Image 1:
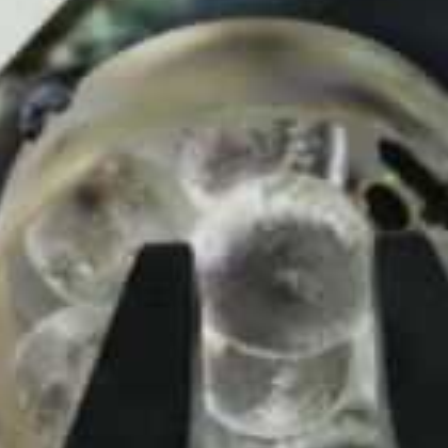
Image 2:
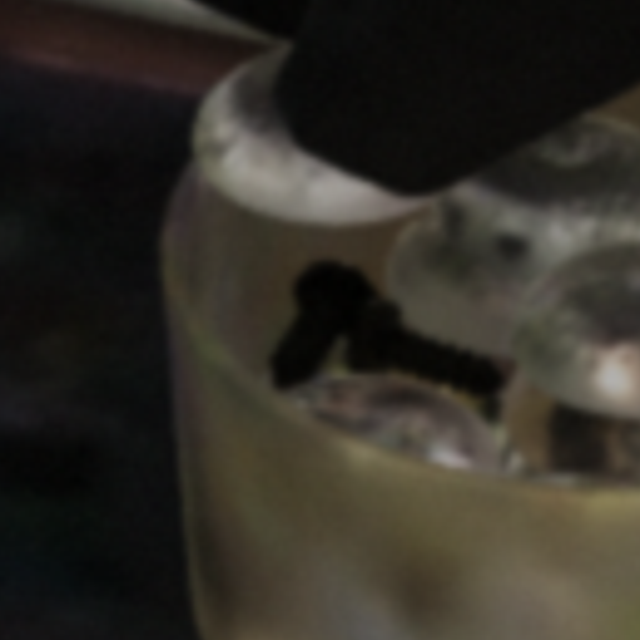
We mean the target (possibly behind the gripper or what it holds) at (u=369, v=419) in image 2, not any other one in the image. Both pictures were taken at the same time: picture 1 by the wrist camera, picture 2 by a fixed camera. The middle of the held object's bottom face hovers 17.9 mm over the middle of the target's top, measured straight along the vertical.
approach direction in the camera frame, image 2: [-0.01, 0.85, 0.53]
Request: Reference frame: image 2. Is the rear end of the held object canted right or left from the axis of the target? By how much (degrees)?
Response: 0°
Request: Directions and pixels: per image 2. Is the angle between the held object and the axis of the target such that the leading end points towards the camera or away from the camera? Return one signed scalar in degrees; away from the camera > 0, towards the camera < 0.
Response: 1
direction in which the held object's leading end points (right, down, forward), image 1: [-0.04, -0.28, 0.96]
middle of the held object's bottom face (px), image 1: x=284, y=260
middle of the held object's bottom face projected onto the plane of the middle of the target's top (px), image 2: x=331, y=416
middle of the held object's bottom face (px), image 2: x=334, y=151
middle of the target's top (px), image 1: x=264, y=178
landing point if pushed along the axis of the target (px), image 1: x=275, y=158
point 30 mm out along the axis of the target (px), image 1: x=278, y=367
